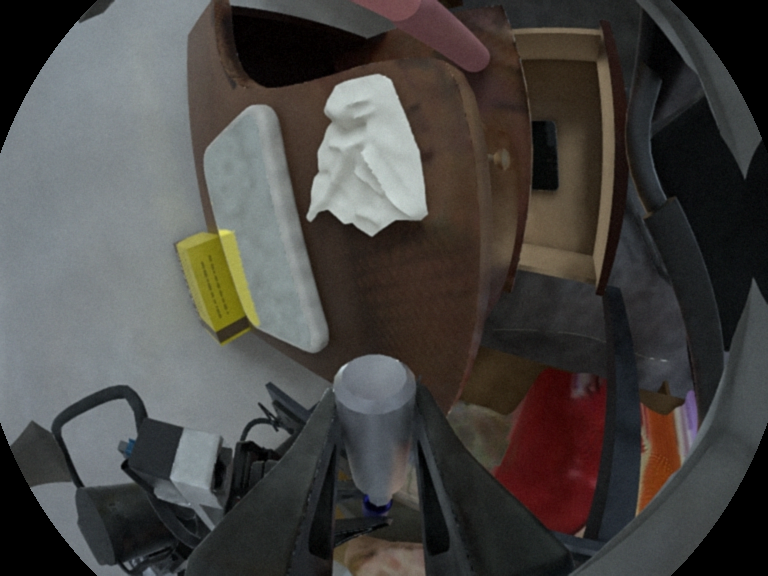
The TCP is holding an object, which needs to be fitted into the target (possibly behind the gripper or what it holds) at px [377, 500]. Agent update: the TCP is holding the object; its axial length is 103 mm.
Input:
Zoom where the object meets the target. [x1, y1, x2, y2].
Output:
[320, 440, 420, 540]
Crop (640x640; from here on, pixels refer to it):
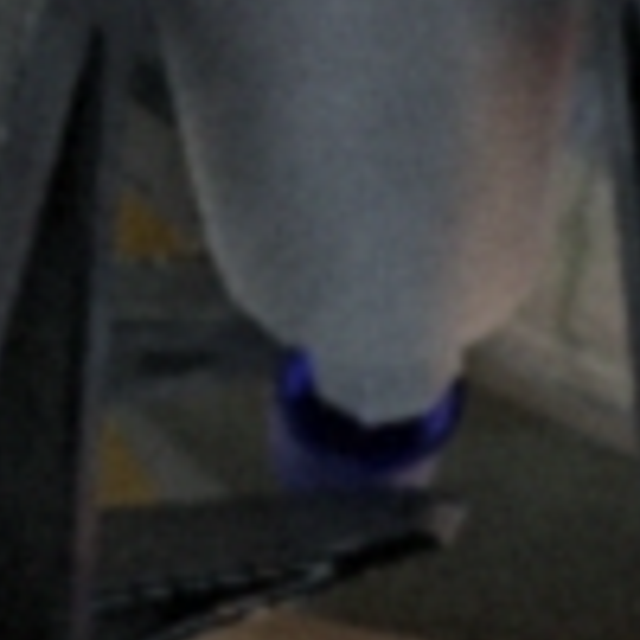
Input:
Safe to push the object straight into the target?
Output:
Not yet. Tilt the object's tail end 7° to the right and 2° nearer to the camera, pivoting on its leading end. Then guide it straight in.
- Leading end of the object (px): (383, 357)
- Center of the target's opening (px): (370, 390)
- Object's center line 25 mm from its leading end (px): (376, 253)
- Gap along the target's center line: 10 mm
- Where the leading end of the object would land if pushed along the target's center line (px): (374, 385)
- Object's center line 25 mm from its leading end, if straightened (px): (412, 273)
